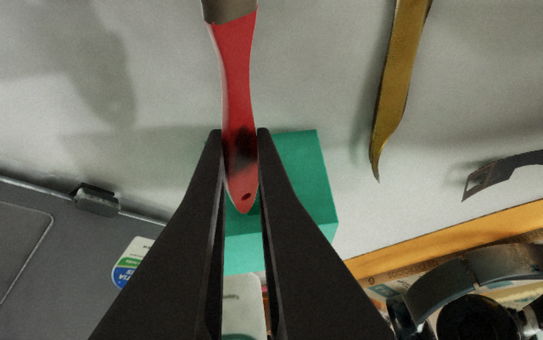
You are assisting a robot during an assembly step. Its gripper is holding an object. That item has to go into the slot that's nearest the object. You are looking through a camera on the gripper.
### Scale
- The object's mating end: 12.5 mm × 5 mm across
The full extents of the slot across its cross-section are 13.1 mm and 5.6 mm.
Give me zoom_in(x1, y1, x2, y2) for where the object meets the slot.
zoom_in(210, 150, 310, 250)
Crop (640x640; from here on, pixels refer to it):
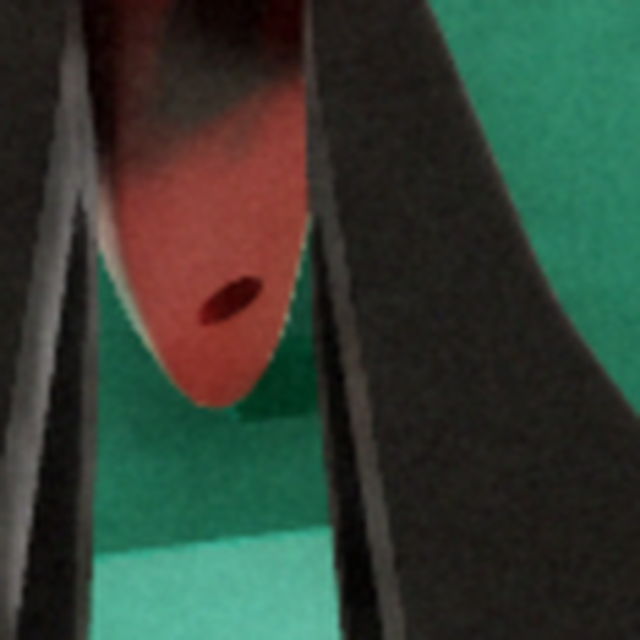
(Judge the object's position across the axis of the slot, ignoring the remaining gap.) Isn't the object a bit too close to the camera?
Yes
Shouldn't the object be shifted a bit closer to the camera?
No
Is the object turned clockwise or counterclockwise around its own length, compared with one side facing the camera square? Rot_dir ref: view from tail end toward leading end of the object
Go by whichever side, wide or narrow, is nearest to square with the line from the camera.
counterclockwise
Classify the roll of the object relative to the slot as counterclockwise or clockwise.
counterclockwise
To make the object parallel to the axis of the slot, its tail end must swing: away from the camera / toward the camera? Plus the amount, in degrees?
0 degrees
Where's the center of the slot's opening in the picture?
(327, 372)
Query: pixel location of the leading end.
(216, 376)
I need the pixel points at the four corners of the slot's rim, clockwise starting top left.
(219, 345), (422, 321), (435, 399), (229, 424)
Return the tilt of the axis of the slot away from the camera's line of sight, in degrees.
26
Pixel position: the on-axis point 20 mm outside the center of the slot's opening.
(324, 222)
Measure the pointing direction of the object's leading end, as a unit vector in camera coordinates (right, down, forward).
[-0.02, 0.51, 0.86]
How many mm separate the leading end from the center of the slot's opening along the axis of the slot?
2.1 mm
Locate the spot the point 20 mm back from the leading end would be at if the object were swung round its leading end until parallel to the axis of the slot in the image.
(201, 224)
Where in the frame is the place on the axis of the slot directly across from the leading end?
(327, 357)
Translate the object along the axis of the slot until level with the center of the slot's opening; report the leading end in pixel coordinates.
(217, 391)
